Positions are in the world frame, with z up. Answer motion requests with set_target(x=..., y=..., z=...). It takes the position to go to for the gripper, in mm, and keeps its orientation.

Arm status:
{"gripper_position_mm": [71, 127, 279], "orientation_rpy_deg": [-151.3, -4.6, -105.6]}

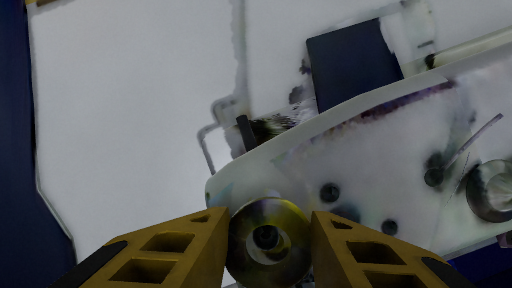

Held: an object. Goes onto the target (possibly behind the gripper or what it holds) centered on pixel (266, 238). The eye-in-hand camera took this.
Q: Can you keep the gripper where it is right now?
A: set_target(x=71, y=127, z=279)
